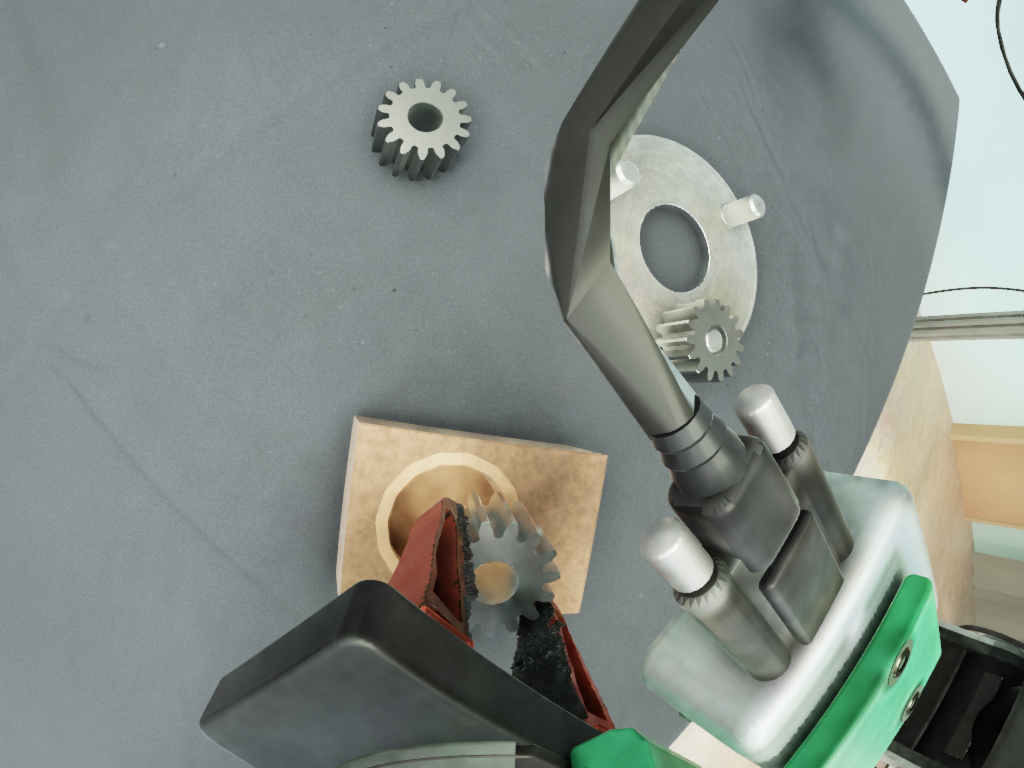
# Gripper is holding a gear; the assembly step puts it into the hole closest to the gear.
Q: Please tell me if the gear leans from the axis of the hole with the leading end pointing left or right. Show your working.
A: Leading end at (480, 546)
20 mm back along its center line: (490, 574)
If it were straight, that would be at (500, 565)
The difference has a component of 9.3 px left
At about 3.06 px/mm, that's 9.3 / 3.06 = 3.0 mm
Its rear end leans asin(3.0 / 20) = 9° that way, so its leading end points right
So: right
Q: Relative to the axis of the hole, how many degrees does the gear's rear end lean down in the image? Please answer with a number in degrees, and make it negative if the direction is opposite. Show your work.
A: Leading end at (480, 546)
20 mm back along its center line: (490, 574)
If it were straight, that would be at (500, 565)
The difference has a component of 8.9 px down in the image
At about 2.92 px/mm, that's 8.9 / 2.92 = 3.0 mm
Its rear end leans asin(3.0 / 20) = 9° that way, so its leading end points up in the image
So: 9
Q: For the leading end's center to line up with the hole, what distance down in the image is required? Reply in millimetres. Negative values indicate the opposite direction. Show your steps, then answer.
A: Leading end at (480, 546), hole at (451, 526)
Gap along the axis ≈ 16.3 mm
Pushed straight in, it lands at (467, 533)
Its miss has a component of 7.8 px down in the image
Scale that way ≈ 2.51 px/mm
Offset = 7.8 / 2.51 = 3.1 mm
So: -3.1
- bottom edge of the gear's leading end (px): (480, 596)
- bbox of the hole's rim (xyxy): [388, 464, 511, 584]
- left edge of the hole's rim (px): (387, 531)
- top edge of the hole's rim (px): (450, 464)
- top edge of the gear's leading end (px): (481, 489)
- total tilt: 12°
